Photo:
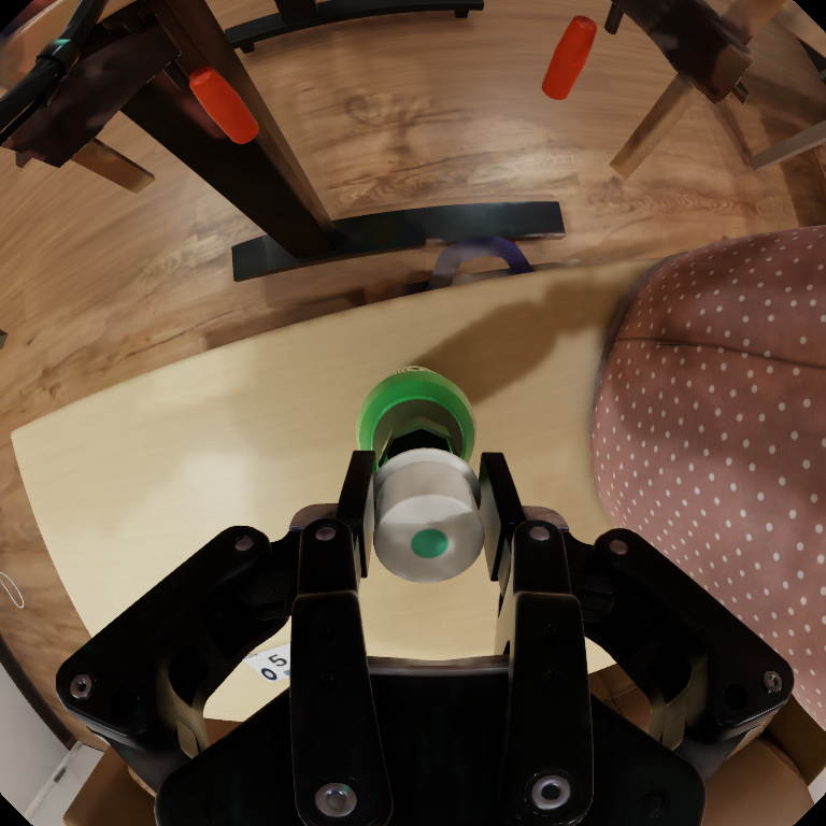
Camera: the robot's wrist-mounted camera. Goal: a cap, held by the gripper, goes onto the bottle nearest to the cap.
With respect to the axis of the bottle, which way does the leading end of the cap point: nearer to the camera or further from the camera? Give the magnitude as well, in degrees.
10° nearer

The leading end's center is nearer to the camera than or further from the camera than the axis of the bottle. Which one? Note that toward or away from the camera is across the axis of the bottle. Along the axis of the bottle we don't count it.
further

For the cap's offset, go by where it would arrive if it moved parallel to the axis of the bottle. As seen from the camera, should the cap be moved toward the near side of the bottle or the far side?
near

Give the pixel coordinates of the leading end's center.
(424,499)

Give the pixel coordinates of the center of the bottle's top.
(419,466)

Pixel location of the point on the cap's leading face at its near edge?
(418,447)

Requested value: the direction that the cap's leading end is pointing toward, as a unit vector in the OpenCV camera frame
[-0.04, -0.31, 0.95]

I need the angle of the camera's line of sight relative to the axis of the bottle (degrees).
16

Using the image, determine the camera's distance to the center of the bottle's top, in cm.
13.5 cm

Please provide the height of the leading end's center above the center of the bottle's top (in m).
0.0146

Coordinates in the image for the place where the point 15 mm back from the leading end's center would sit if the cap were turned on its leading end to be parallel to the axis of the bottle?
(427,517)

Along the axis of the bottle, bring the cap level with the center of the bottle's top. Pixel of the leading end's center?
(422,484)
